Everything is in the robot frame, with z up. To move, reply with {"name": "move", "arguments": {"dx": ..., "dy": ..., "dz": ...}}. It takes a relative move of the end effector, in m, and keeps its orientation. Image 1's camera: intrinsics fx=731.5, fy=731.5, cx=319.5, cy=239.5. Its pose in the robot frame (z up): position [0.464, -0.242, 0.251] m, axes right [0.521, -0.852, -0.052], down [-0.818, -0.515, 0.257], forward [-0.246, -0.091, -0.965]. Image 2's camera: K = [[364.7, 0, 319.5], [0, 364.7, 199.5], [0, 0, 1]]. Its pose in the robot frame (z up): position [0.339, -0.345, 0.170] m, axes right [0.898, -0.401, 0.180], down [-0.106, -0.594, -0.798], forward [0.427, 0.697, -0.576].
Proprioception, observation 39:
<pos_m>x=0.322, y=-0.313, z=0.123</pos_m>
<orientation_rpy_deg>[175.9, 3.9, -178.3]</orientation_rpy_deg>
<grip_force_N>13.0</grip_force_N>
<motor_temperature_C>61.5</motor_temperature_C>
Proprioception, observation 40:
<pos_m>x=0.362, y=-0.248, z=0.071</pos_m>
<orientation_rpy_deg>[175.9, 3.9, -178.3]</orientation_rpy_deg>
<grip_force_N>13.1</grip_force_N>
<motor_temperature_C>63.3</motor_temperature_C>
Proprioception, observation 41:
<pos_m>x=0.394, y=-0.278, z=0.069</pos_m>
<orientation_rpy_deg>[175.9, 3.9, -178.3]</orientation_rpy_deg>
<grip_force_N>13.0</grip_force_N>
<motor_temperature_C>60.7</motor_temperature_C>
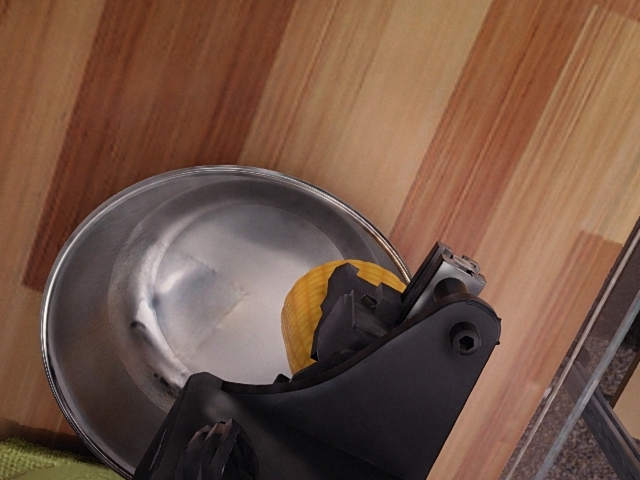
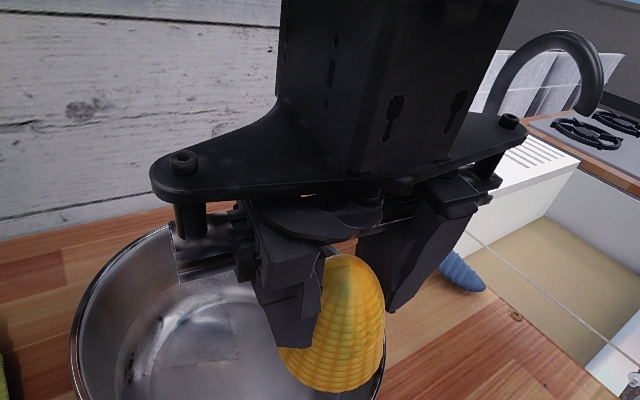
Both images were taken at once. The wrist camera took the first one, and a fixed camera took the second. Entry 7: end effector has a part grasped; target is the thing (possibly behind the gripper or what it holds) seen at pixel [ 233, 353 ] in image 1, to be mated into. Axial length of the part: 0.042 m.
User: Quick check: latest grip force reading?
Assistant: 13.0 N
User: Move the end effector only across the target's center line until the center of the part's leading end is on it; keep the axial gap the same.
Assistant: {"name": "move", "arguments": {"dx": -0.028, "dy": 0.024, "dz": 0.000}}
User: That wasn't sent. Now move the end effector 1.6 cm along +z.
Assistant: {"name": "move", "arguments": {"dx": 0.000, "dy": 0.000, "dz": 0.016}}
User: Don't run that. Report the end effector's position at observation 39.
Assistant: x=0.322, y=-0.313, z=0.123
